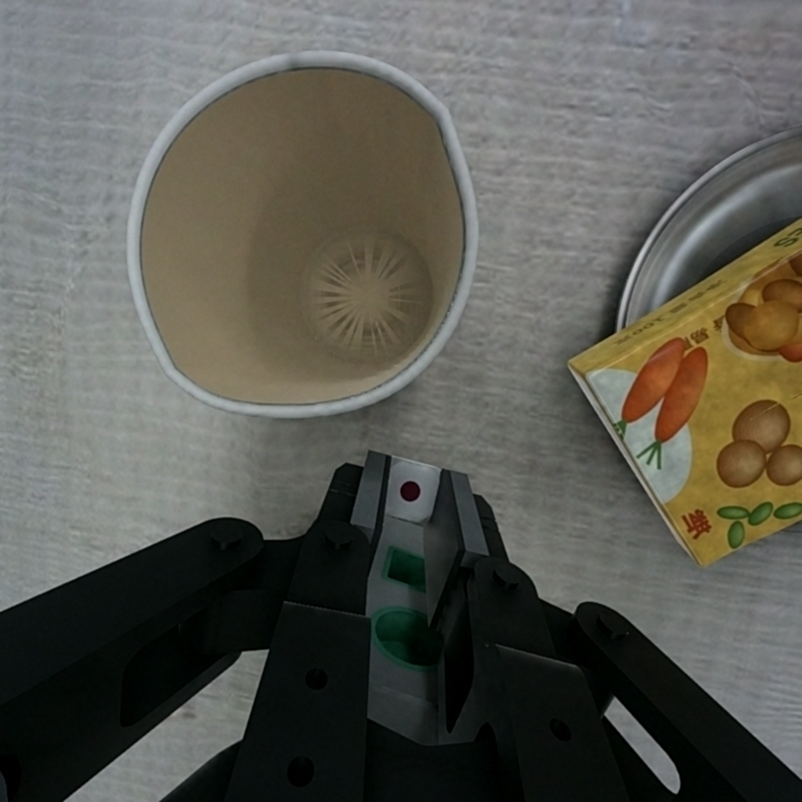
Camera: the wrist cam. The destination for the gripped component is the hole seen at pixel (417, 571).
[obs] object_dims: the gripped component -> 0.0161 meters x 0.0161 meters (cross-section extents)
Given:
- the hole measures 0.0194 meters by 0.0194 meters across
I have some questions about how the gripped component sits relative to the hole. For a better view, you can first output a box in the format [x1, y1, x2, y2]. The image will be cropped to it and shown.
[250, 370, 550, 670]
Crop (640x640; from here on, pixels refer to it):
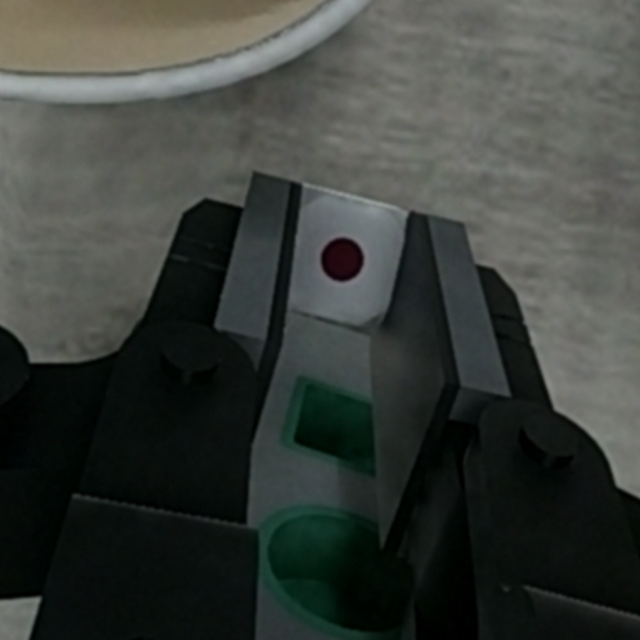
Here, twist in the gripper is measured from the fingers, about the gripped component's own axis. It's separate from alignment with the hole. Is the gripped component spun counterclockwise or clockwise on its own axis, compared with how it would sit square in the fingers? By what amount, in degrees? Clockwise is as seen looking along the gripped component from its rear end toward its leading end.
1.2 deg counterclockwise
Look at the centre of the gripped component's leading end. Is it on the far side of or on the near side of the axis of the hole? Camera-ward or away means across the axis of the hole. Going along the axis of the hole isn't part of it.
Near side
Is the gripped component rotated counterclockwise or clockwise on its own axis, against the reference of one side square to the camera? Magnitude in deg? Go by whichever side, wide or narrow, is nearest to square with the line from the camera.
8.3 deg counterclockwise
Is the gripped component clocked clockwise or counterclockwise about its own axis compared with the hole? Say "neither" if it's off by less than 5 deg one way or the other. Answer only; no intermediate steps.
Counterclockwise
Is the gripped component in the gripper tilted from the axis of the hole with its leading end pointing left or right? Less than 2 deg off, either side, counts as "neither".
Right
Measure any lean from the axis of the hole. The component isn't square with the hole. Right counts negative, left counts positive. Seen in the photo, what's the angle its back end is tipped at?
4.0°
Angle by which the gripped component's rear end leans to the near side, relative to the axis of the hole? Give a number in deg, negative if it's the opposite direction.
-13.3
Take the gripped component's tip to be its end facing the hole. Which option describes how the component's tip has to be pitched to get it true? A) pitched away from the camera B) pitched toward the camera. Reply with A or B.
A
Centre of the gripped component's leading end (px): (320, 309)
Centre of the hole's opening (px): (358, 430)
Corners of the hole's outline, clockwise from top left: (306, 382), (417, 419), (418, 484), (292, 442)
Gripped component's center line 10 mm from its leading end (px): (338, 238)
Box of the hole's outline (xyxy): [292, 382, 418, 484]
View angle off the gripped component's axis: 81.4 deg
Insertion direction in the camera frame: [-0.29, 0.95, 0.14]
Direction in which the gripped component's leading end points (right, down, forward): [-0.25, 0.96, -0.10]
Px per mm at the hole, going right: 6.4
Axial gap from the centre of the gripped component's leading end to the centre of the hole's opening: 23.2 mm
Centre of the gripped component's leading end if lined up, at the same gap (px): (402, 295)
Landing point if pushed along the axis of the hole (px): (274, 458)
